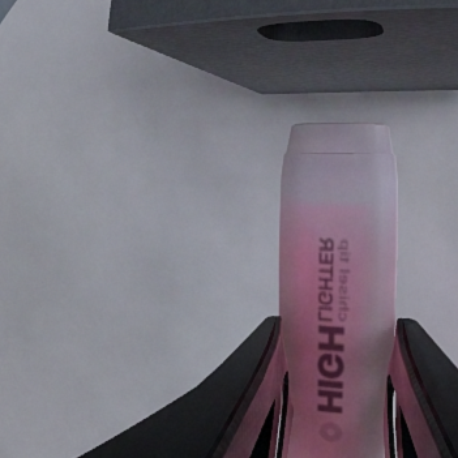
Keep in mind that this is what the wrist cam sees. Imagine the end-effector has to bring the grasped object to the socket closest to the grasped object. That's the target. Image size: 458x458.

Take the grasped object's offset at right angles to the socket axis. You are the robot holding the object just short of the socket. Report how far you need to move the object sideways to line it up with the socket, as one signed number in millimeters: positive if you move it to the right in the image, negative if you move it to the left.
-4.3 mm

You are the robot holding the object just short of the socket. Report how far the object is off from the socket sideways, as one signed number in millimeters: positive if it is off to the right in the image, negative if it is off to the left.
+4.3 mm

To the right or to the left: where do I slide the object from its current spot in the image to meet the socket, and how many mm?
To the left, 4.3 mm

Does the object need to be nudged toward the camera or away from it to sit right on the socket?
Toward it

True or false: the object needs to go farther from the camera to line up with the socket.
False

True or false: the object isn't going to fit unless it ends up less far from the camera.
True
